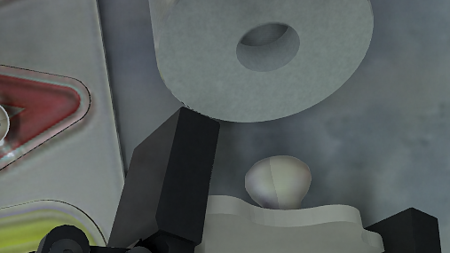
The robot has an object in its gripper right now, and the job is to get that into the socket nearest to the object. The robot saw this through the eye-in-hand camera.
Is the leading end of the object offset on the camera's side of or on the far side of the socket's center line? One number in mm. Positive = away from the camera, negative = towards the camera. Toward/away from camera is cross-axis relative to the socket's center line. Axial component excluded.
-2.8
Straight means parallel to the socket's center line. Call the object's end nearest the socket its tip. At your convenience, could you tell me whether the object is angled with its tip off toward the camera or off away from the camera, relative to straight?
Toward
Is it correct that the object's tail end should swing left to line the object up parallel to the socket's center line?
no
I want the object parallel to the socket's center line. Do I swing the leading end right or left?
left
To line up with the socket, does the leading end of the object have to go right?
yes
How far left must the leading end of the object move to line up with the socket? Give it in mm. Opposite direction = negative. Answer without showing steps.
-5.4
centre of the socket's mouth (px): (268, 47)
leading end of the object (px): (275, 162)
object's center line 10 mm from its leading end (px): (282, 212)
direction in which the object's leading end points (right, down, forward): [-0.13, -0.82, 0.55]
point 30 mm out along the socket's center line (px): (299, 146)
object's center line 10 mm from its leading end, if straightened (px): (287, 206)
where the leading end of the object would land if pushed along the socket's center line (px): (242, 45)
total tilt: 13.0°
